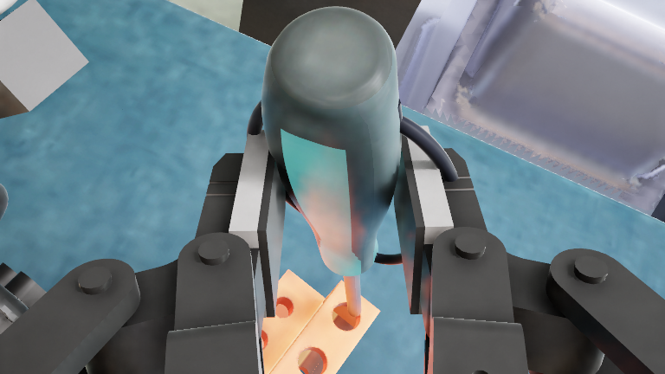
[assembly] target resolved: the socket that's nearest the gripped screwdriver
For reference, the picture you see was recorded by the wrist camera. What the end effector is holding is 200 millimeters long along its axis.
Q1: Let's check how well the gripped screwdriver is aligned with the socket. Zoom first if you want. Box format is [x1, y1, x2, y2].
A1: [300, 270, 400, 370]
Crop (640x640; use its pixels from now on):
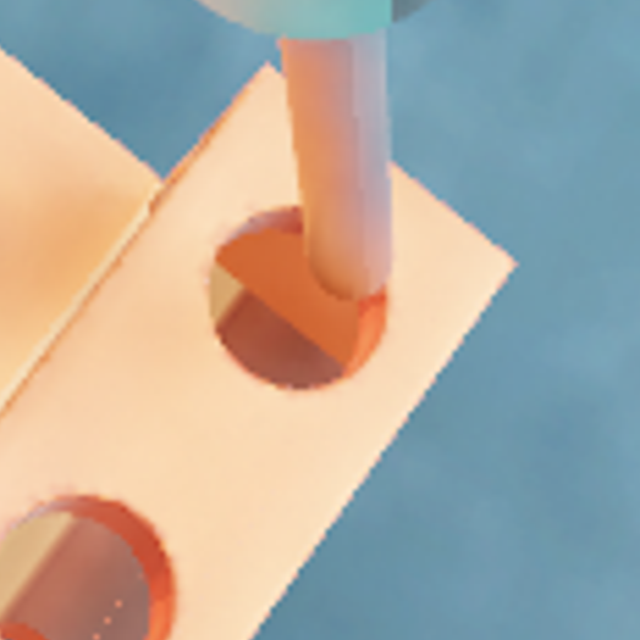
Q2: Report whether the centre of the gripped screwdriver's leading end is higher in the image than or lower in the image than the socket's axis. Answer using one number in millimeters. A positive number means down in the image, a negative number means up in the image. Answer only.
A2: 0
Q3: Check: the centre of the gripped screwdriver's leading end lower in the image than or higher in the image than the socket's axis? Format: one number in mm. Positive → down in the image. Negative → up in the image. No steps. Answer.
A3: 0
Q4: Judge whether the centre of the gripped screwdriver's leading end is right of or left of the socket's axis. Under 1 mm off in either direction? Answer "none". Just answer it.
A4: Right
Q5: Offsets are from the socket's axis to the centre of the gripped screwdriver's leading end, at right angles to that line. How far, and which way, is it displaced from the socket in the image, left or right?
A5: 3 mm right
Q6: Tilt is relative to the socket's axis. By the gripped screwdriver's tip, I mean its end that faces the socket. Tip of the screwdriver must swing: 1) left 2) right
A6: 1
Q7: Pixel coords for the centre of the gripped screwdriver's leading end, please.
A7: (353, 285)
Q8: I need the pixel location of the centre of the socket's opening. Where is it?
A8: (298, 296)
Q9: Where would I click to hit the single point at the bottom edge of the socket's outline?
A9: (298, 388)
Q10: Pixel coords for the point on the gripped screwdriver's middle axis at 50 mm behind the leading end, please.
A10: (337, 95)
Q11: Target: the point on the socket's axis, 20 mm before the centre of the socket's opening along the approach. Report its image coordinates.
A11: (367, 233)
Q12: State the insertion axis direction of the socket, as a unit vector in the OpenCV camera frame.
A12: [-0.21, 0.37, 0.90]
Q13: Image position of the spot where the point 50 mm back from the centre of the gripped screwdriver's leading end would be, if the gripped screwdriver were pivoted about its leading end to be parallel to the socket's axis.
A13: (558, 108)
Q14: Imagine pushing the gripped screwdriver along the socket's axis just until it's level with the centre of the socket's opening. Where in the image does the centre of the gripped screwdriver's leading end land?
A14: (344, 294)
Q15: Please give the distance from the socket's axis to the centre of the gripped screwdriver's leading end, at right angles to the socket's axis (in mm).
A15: 3 mm
